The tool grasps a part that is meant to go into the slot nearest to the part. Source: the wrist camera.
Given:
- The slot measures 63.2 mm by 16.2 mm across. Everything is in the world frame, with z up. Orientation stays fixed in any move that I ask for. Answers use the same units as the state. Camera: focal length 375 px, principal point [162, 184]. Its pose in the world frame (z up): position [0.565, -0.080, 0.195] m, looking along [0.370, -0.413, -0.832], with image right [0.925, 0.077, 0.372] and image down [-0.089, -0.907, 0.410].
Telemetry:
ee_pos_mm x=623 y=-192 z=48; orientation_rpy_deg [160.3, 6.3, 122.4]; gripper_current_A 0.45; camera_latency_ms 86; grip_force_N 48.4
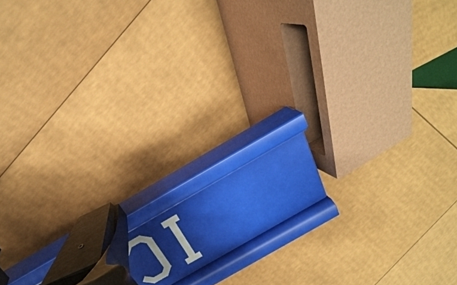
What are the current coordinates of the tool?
x=623 y=-192 z=48

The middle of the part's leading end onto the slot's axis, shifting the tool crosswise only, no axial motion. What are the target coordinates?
x=607 y=-162 z=43

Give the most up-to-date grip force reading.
48.4 N
